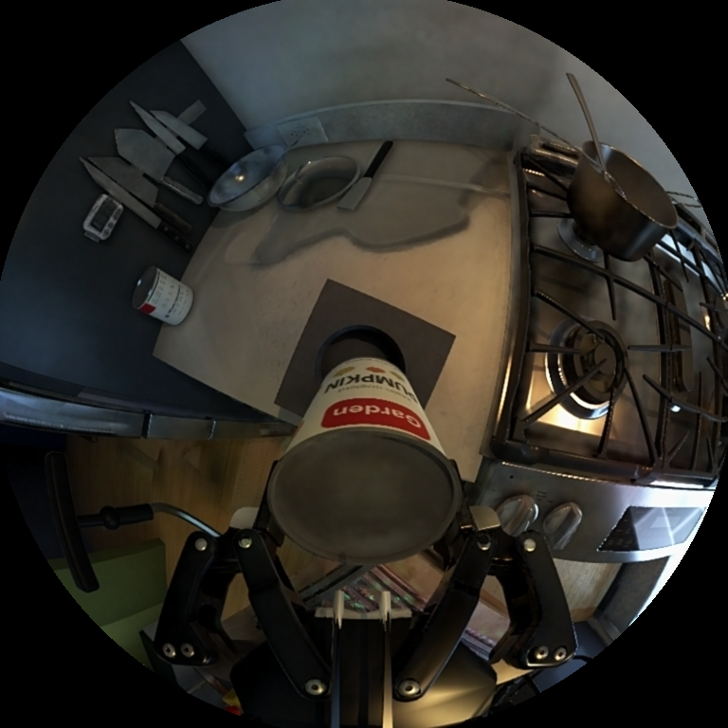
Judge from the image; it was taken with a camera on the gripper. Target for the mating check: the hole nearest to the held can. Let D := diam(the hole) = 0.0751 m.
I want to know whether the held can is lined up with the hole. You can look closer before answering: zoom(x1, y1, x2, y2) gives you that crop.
zoom(230, 230, 550, 550)
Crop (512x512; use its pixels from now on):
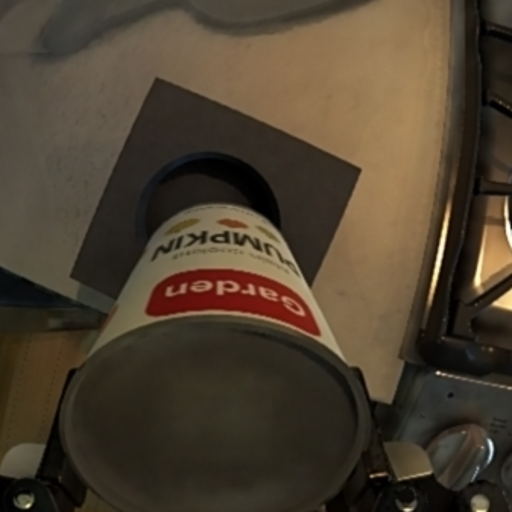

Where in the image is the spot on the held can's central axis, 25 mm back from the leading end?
(216, 300)

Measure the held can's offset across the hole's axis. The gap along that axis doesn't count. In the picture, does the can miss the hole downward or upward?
It misses downward in the picture.

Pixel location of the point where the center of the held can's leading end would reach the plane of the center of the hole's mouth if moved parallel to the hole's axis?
(216, 272)

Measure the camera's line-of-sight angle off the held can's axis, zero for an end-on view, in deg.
22 deg

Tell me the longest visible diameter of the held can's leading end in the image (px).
154 px

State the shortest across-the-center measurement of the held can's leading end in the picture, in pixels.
142 px

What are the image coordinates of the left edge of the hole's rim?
(134, 224)

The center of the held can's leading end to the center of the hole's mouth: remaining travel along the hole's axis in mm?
Hard to tell when looking along the axis: roughly 0 to 20 mm. A side view would help.

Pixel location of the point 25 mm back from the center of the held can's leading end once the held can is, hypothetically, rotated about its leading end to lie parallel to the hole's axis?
(217, 289)

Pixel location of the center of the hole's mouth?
(207, 225)

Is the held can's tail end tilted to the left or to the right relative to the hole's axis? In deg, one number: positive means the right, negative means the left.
0

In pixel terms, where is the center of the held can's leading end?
(216, 278)

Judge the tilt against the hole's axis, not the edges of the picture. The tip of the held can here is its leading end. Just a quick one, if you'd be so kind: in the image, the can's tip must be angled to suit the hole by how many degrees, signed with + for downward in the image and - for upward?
+12°

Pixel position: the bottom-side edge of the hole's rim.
(207, 297)

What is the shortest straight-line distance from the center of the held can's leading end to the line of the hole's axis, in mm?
24.7 mm
